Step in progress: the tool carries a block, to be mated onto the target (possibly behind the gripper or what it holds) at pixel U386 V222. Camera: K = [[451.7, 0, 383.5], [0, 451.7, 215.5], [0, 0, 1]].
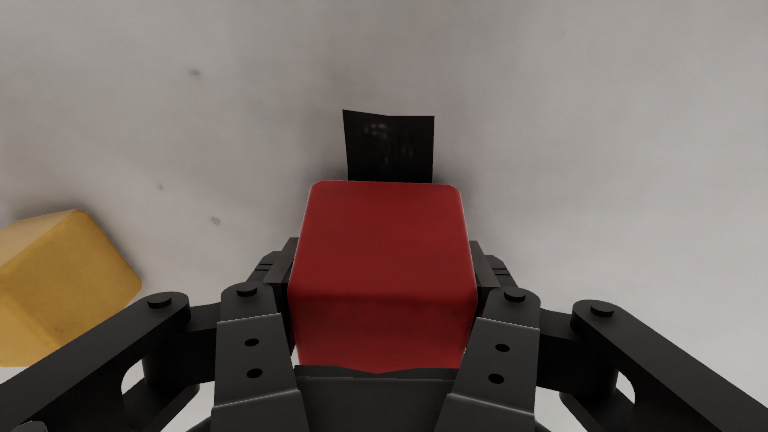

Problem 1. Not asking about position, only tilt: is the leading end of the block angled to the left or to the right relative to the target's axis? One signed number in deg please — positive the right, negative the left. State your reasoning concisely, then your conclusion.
Leading end at x=383, y=232
30 mm back along its center line: x=381, y=299
If it were straight, that would be at x=363, y=291
The difference has a component of 20.0 px to the right
At about 3.27 px/mm, that's 20.0 / 3.27 = 6.1 mm
Its tail end leans asin(6.1 / 30) = 12° that way, so its leading end points to the left
=> -12
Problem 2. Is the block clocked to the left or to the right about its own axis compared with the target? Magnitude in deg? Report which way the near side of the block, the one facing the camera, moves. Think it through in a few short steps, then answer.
Across its leading end, its midline runs from x=316, y=229 to x=450, y=234
Matched to the target, that would run from x=317, y=230 to x=450, y=233
So it's rolled about 1° to the right
=> 1° right
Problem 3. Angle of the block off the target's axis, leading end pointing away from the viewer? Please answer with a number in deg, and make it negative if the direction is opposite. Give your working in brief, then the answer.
Leading end at x=383, y=232
30 mm back along its center line: x=381, y=299
If it were straight, that would be at x=363, y=291
The difference has a component of 2.8 px away from the viewer
At about 2.23 px/mm, that's 2.8 / 2.23 = 1.3 mm
Its tail end leans asin(1.3 / 30) = 2° that way, so its leading end points toward the viewer
=> -2
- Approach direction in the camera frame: [0.21, -0.58, 0.79]
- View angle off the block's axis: 44°
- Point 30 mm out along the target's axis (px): x=367, y=278
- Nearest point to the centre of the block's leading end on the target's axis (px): x=383, y=233
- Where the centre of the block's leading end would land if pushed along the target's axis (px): x=387, y=221
